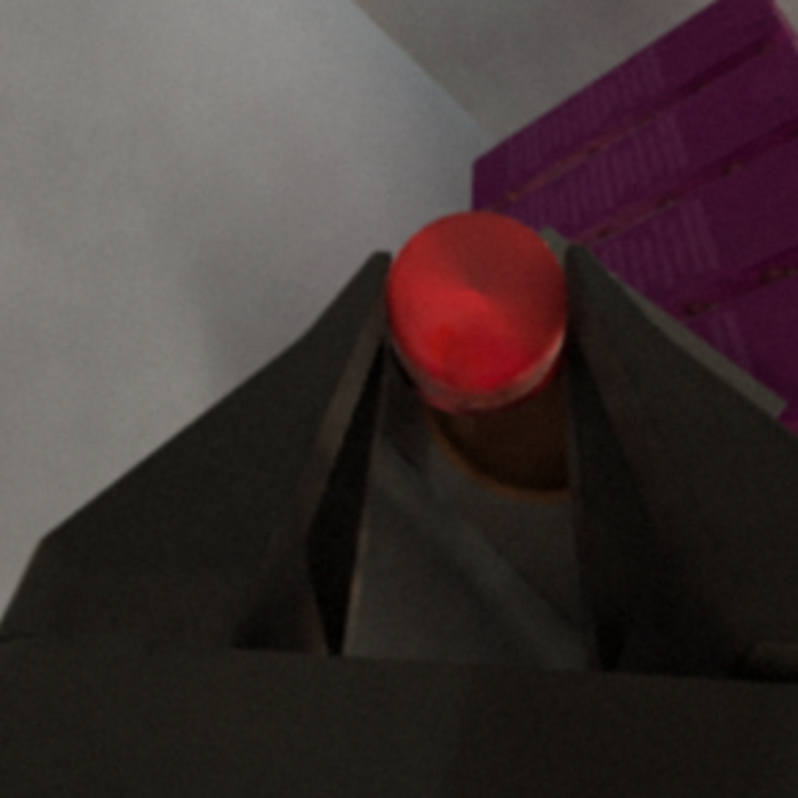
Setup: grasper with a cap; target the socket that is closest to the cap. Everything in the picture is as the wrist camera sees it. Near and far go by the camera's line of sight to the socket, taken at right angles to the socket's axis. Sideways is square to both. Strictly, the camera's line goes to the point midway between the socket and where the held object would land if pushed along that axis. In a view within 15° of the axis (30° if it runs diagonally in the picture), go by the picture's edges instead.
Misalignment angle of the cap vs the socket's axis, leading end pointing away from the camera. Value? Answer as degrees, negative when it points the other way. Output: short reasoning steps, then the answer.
Leading end at (475, 327)
20 mm back along its center line: (476, 295)
If it were straight, that would be at (503, 253)
The difference has a component of 39.7 px towards the camera
At about 4.36 px/mm, that's 39.7 / 4.36 = 9.1 mm
Its rear end leans asin(9.1 / 20) = 27° that way, so its leading end points away from the camera
Final answer: 27
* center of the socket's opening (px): (523, 399)
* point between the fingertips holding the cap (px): (476, 273)
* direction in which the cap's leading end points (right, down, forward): [0.05, 0.37, 0.93]
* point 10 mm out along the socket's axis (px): (538, 371)
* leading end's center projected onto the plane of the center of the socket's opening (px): (456, 379)
